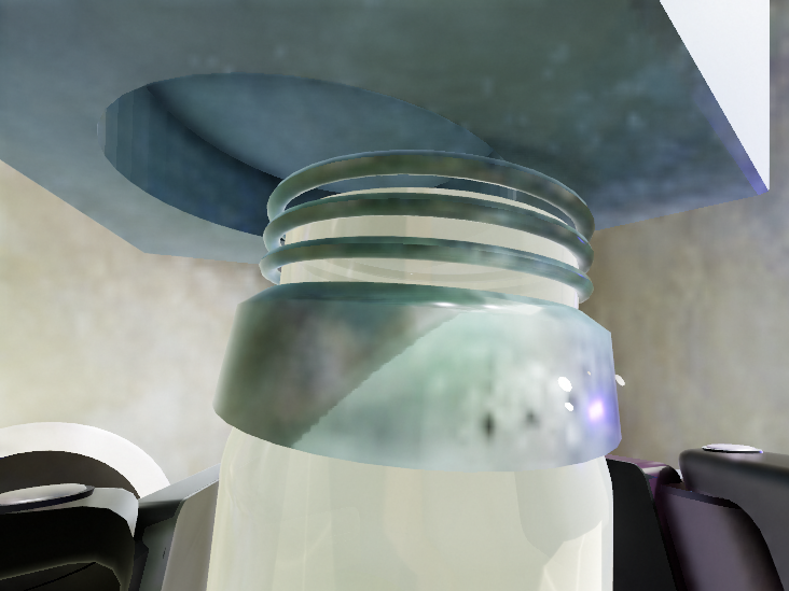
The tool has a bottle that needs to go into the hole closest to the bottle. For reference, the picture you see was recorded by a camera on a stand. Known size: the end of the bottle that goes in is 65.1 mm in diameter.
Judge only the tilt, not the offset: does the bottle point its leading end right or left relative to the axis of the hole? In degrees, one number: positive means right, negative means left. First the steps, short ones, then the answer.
Leading end at (426,241)
50 mm back along its center line: (408,479)
If it were straight, that would be at (422,469)
The difference has a component of 16.0 px left
At about 4.71 px/mm, that's 16.0 / 4.71 = 3.4 mm
Its back end leans asin(3.4 / 50) = 4° that way, so its leading end points right
So: 4
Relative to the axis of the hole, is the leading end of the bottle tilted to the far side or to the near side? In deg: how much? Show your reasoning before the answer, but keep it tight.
Leading end at (426,241)
50 mm back along its center line: (408,479)
If it were straight, that would be at (422,469)
The difference has a component of 10.6 px to the near side
At about 2.77 px/mm, that's 10.6 / 2.77 = 3.8 mm
Its back end leans asin(3.8 / 50) = 4° that way, so its leading end points to the far side
So: 4° to the far side
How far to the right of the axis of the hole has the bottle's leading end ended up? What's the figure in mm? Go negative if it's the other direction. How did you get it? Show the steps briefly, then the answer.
Leading end at (426,241), hole at (343,212)
Gap along the axis ≈ 4.2 mm
Pushed straight in, it lands at (426,222)
Its miss has a component of 83.7 px right
Scale that way ≈ 4.75 px/mm
Offset = 83.7 / 4.75 = 17.6 mm
So: 17.6
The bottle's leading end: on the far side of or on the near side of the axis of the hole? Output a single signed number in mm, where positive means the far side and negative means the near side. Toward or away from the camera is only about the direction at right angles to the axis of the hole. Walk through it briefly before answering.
Leading end at (426,241), hole at (343,212)
Gap along the axis ≈ 4.2 mm
Pushed straight in, it lands at (426,222)
Its miss has a component of 5.3 px to the far side
Scale that way ≈ 1.6 px/mm
Offset = 5.3 / 1.6 = 3.3 mm
So: 3.3
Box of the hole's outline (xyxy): [97, 74, 516, 250]
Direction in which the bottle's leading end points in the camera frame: [0.08, -0.99, 0.10]
